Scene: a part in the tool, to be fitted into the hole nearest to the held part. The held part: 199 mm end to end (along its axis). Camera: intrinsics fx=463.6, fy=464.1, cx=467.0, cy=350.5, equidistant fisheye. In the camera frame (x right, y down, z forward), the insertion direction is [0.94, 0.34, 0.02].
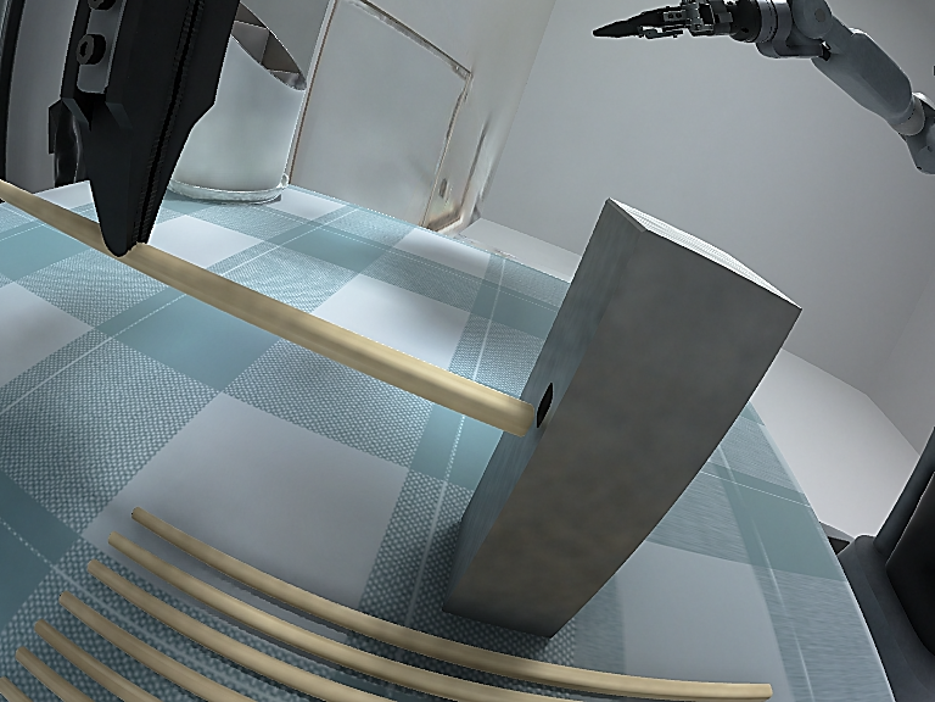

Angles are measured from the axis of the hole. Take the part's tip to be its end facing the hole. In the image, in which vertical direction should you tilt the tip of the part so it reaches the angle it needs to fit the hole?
Up

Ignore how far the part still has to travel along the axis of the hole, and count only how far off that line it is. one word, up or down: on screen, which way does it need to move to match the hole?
up

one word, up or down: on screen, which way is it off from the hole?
down

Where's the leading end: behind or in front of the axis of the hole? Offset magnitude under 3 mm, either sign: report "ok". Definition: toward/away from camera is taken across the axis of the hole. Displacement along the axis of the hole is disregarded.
ok

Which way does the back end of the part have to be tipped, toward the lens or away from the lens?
Away from the lens

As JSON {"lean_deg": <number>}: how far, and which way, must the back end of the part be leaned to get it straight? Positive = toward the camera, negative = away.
{"lean_deg": -3}
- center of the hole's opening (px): [544, 405]
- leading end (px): [528, 421]
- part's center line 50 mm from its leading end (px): [289, 322]
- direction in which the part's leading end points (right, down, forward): [0.92, 0.38, 0.07]
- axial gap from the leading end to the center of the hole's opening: 2 mm
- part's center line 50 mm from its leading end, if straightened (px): [288, 333]
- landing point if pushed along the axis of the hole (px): [537, 424]
